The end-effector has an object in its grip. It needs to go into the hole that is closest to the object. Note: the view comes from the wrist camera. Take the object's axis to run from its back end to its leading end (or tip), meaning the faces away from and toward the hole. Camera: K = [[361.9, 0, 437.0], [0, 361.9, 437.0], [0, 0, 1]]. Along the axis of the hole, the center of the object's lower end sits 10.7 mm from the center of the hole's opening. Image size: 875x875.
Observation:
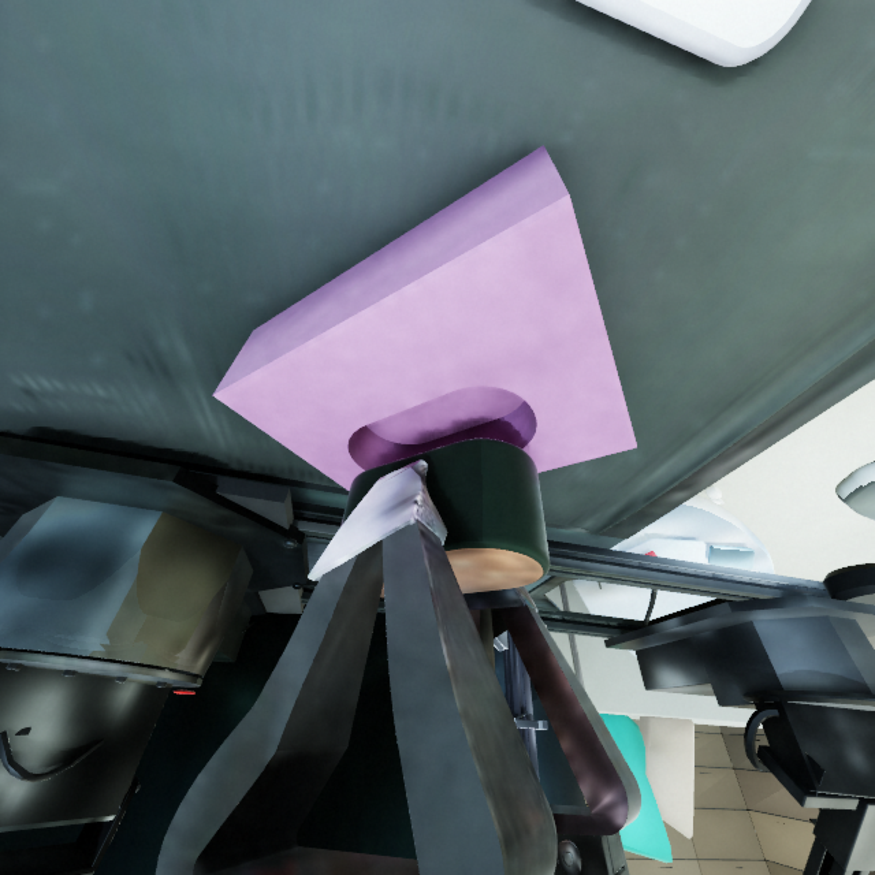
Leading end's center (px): (438, 481)
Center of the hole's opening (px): (437, 442)
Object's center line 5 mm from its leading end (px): (438, 493)
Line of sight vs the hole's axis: 52°
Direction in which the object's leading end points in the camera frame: [0.06, -0.78, 0.63]
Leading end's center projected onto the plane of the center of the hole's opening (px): (440, 457)
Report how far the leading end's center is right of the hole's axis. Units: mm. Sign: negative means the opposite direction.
+1.4
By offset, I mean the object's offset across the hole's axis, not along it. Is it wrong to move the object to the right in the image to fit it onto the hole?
Yes
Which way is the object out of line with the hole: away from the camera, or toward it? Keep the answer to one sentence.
It is out of line away from the camera.
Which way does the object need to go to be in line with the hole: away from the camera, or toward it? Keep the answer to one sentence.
It needs to go toward the camera.
